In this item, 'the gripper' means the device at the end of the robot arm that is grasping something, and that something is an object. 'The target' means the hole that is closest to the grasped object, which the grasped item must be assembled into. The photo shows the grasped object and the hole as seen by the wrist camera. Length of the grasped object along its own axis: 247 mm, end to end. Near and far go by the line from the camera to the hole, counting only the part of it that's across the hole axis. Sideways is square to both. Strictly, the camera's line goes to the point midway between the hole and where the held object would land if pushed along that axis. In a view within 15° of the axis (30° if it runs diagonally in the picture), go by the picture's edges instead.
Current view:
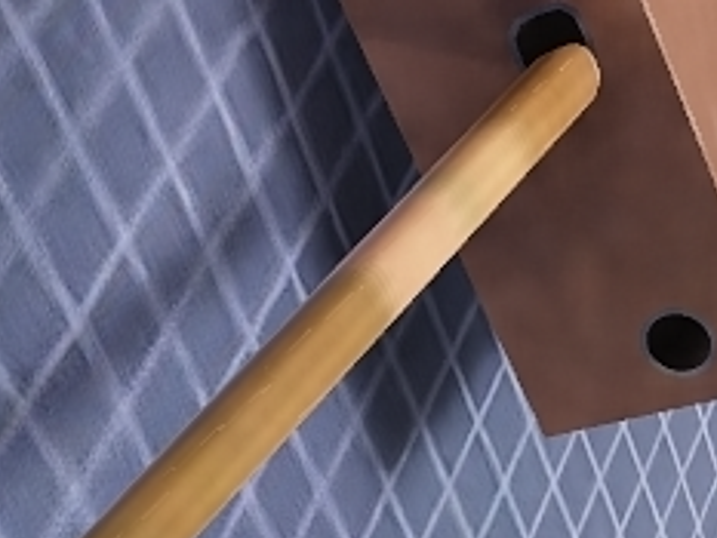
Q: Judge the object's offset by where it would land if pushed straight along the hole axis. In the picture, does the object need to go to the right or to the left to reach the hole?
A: It needs to go to the left.
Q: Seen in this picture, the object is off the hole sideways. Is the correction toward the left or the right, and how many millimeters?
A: Toward the left, 3.6 mm
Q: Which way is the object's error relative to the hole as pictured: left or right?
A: Right
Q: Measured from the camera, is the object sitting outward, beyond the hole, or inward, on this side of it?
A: Inward
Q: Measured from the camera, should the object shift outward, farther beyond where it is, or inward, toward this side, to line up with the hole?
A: Outward
